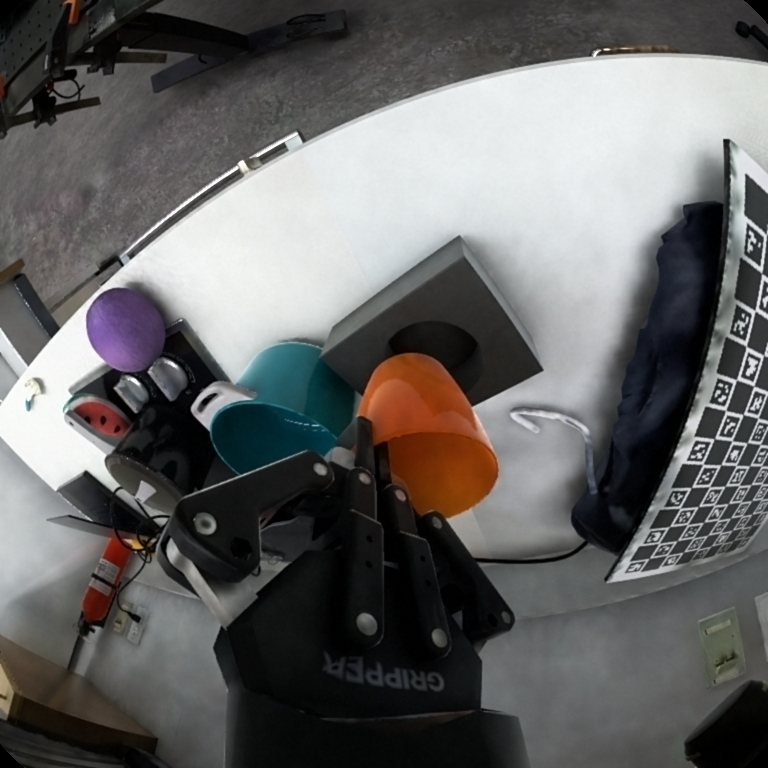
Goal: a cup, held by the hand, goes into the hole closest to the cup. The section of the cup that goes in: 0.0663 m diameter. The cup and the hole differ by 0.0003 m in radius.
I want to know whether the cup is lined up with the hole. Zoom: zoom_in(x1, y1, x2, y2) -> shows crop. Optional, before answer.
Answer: zoom_in(270, 260, 520, 510)
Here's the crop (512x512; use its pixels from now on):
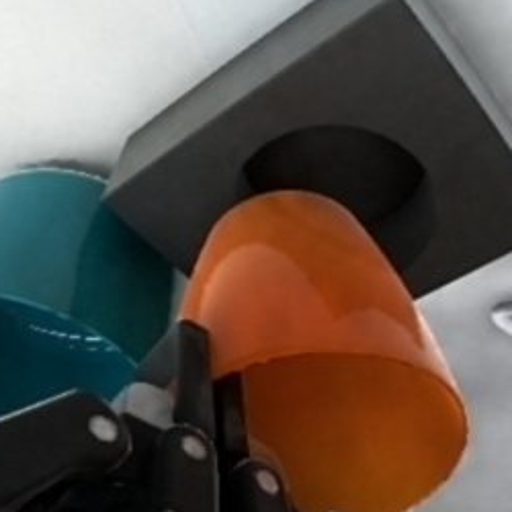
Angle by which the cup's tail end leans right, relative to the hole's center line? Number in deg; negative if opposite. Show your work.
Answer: Leading end at (285, 256)
50 mm back along its center line: (301, 374)
If it were straight, that would be at (272, 379)
The difference has a component of 28.6 px right
At about 3.76 px/mm, that's 28.6 / 3.76 = 7.6 mm
Its tail end leans asin(7.6 / 50) = 9° that way, so its leading end points left
Answer: 9
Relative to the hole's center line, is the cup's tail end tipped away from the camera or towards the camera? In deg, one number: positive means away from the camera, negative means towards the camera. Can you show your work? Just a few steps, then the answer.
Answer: If it were straight, the cup would be seen about 41° from end-on
It's seen about 39° from end-on
Its tail end leans 41 - 39 = 2° towards the camera, so its leading end points away from the camera
Answer: -2
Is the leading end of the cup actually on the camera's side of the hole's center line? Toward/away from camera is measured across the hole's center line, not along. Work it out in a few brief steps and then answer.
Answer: Leading end at (285, 256), hole at (333, 215)
Gap along the axis ≈ 11.7 mm
Pushed straight in, it lands at (287, 233)
Its miss has a component of 21.3 px away from the camera
Scale that way ≈ 2.43 px/mm
Offset = 21.3 / 2.43 = 8.8 mm
Answer: no
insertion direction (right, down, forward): [0.12, -0.65, 0.75]
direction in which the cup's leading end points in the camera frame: [-0.03, -0.62, 0.78]
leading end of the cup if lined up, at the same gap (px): (332, 238)
